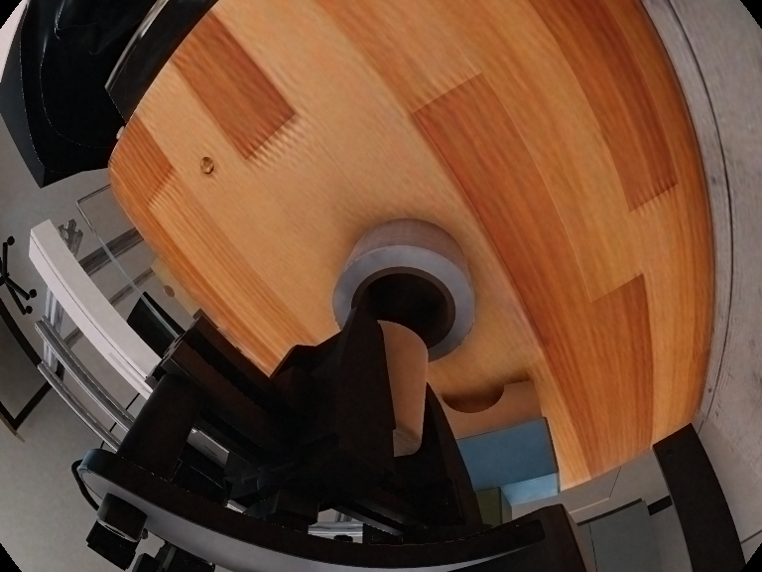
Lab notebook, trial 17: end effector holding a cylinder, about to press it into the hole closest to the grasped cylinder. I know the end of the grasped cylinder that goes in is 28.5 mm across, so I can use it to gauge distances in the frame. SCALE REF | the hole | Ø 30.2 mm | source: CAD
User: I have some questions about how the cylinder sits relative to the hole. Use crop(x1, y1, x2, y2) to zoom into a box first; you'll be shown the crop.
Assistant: crop(300, 220, 480, 400)
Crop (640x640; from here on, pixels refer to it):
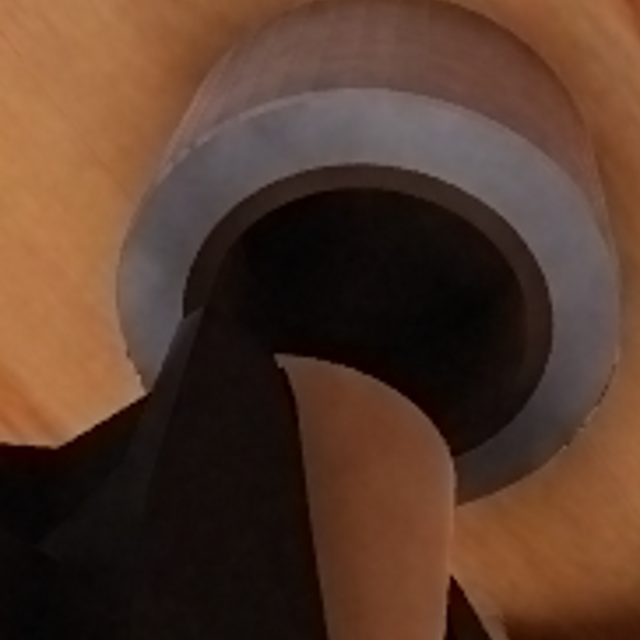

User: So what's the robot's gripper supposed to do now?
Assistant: Swing the cylinder's tail end 6 deg closer to the camera, pivoting on its leading end. Move the cylinder 4 mm right and 8 mm closer to the camera. Then push it straight in.
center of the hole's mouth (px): [365, 333]
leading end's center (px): [295, 469]
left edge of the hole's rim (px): [205, 306]
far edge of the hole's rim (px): [344, 453]
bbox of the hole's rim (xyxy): [206, 188, 527, 455]
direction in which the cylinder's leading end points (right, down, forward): [0.16, -0.59, 0.79]
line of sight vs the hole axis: 35 deg

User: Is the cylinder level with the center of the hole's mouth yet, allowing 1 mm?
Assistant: no
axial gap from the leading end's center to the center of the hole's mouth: 12 mm
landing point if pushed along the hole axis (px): [311, 388]
